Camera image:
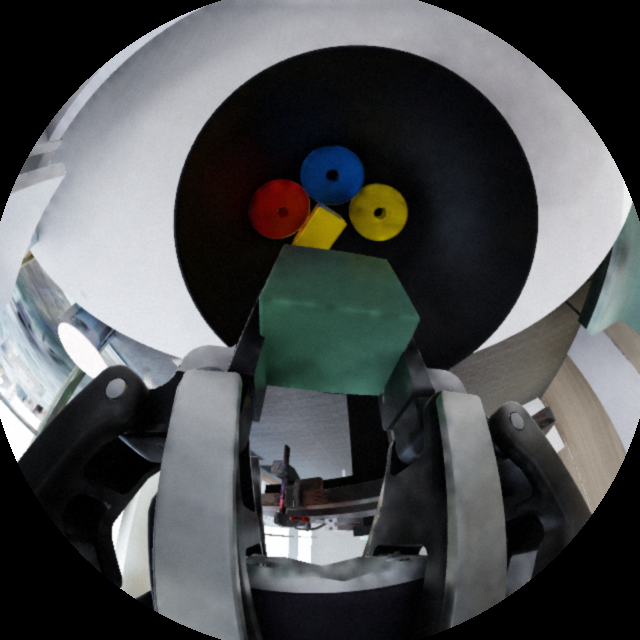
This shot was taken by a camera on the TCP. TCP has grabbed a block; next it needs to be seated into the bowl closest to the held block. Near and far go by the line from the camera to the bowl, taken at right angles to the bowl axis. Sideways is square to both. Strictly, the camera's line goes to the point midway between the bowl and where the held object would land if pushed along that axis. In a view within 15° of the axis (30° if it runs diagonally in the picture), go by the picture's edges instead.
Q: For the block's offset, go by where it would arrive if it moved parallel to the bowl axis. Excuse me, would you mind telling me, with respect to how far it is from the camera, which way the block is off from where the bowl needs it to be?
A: Too far from the camera
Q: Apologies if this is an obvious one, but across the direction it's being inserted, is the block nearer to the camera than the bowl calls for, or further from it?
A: further
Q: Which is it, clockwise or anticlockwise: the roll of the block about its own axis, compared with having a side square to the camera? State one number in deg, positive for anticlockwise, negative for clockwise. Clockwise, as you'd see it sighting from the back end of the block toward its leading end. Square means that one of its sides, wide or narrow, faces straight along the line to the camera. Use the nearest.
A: -12
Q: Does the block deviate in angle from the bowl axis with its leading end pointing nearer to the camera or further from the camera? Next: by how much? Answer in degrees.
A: 0°
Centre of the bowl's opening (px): (382, 261)
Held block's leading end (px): (329, 288)
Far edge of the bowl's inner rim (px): (406, 385)
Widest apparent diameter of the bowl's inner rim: 360 px
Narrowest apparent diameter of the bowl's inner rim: 342 px
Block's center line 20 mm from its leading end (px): (331, 320)
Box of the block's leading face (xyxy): [279, 243, 387, 325]
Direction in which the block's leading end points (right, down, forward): [0.02, -0.60, 0.80]
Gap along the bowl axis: 0.58 cm
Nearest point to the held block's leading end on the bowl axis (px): (385, 267)
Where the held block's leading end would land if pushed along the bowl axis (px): (329, 281)
